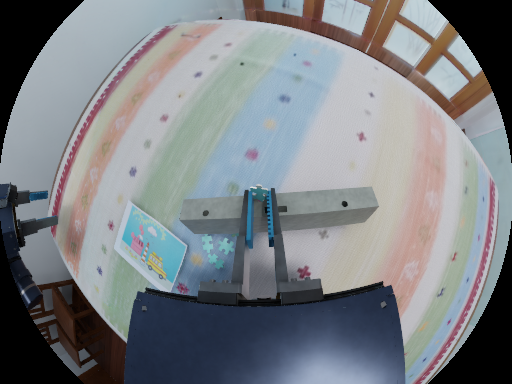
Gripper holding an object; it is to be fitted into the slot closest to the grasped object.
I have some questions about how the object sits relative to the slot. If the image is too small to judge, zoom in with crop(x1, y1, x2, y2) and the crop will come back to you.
crop(210, 160, 310, 260)
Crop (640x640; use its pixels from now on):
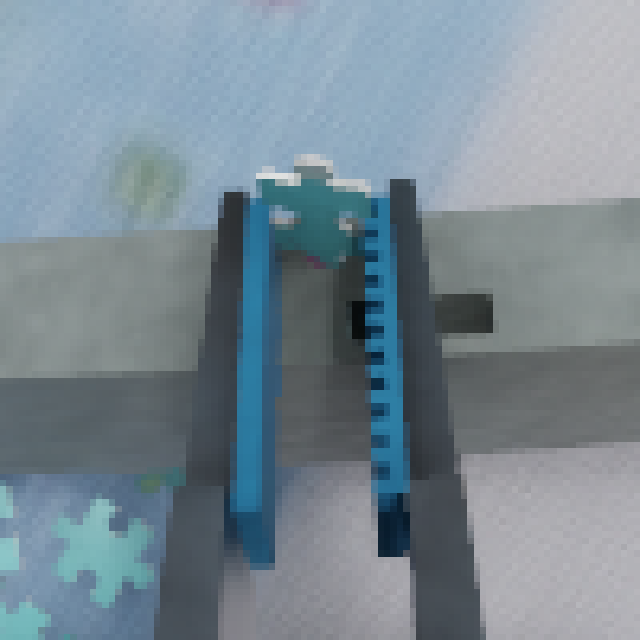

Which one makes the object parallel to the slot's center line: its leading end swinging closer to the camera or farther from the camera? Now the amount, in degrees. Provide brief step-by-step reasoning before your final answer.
Leading end at (325, 264)
20 mm back along its center line: (315, 196)
If it were straight, that would be at (312, 188)
The difference has a component of 8.0 px closer to the camera
At about 6.1 px/mm, that's 8.0 / 6.1 = 1.3 mm
Its back end leans asin(1.3 / 20) = 4° that way, so its leading end points farther from the camera
So: closer, 4°

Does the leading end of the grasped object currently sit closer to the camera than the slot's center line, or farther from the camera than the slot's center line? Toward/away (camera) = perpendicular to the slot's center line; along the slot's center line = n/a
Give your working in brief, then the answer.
Leading end at (325, 264), slot at (420, 317)
Gap along the axis ≈ 3.6 mm
Pushed straight in, it lands at (327, 275)
Its miss has a component of 50.8 px farther from the camera
Scale that way ≈ 5.8 px/mm
Offset = 50.8 / 5.8 = 8.8 mm
So: farther

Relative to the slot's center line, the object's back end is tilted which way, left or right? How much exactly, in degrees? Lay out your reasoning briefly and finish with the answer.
Leading end at (325, 264)
20 mm back along its center line: (315, 196)
If it were straight, that would be at (312, 188)
The difference has a component of 2.5 px right
At about 7.4 px/mm, that's 2.5 / 7.4 = 0.3 mm
Its back end leans asin(0.3 / 20) = 1° that way, so its leading end points left
So: right, 1°

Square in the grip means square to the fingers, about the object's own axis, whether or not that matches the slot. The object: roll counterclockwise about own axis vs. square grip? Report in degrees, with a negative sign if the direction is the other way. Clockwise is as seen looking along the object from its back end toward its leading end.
-12
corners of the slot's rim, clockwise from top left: (347, 301), (490, 291), (495, 332), (349, 342)
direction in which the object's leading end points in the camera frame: [0.09, 0.50, 0.86]
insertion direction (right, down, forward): [0.11, 0.55, 0.83]
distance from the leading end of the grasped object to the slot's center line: 16.0 mm
